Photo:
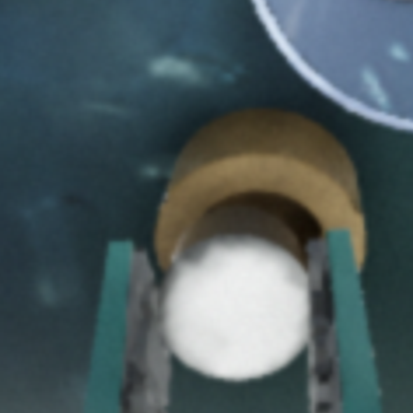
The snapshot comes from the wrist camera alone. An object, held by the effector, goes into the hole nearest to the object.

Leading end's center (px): [238, 266]
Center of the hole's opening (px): [259, 249]
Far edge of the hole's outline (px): [252, 302]
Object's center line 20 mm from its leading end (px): [235, 309]
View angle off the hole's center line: 35 deg
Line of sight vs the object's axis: 24 deg
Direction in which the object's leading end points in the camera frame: [0.12, -0.31, 0.94]
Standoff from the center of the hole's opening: 4 mm
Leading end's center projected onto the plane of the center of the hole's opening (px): [240, 254]
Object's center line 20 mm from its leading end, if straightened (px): [229, 327]
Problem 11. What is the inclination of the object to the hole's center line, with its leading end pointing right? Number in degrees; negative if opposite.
-2
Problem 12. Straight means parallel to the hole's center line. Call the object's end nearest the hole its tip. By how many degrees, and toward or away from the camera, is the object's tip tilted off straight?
12 degrees, away from the camera.
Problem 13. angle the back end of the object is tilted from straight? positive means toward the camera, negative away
+12°
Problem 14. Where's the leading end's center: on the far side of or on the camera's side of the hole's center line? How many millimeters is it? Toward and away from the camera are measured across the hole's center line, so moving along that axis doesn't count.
Far side, 2 mm
